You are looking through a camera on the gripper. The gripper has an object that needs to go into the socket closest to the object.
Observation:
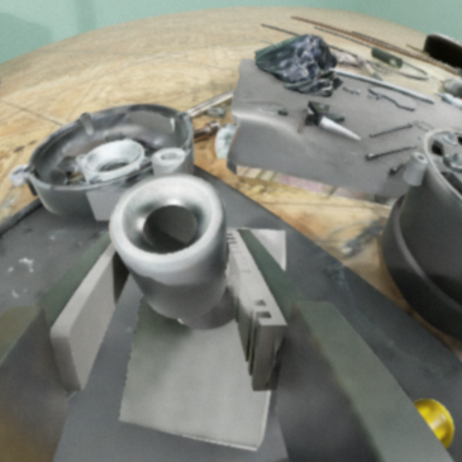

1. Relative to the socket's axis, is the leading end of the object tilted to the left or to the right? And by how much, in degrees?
left, 10°
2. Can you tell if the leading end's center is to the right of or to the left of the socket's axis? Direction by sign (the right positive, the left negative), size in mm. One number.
-5
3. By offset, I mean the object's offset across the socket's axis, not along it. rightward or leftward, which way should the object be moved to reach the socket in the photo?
rightward
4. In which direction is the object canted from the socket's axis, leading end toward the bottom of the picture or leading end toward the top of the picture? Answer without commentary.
down
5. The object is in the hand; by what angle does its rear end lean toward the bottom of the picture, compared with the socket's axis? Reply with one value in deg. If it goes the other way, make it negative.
-3
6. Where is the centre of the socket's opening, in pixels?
(206,287)
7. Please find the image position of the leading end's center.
(183,278)
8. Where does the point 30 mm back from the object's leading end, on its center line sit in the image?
(169,225)
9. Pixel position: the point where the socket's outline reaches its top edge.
(206,248)
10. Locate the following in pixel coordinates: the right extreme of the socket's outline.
(250,283)
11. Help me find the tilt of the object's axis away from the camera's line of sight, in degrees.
26°
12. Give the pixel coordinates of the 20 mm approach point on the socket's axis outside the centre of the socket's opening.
(191,263)
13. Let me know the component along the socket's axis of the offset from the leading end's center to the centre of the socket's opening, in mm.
9 mm
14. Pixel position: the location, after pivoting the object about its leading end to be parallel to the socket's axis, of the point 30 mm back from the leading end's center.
(148,233)
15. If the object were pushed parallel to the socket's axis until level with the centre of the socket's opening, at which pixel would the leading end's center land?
(191,287)
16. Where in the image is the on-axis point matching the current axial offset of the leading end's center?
(200,277)
